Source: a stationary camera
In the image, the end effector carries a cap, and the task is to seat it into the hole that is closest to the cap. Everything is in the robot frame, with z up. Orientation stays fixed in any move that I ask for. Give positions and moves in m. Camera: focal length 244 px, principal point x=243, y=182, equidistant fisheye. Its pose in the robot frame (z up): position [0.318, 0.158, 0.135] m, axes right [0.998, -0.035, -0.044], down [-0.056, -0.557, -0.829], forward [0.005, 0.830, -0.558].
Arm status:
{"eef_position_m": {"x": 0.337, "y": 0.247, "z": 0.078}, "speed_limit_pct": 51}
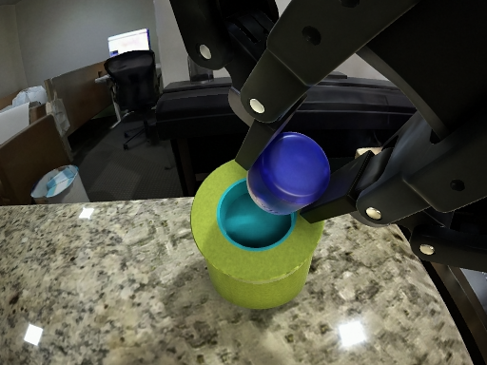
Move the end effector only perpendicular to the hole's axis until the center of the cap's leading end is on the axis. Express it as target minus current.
{"x": -0.011, "y": -0.009, "z": -0.006}
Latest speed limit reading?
51%
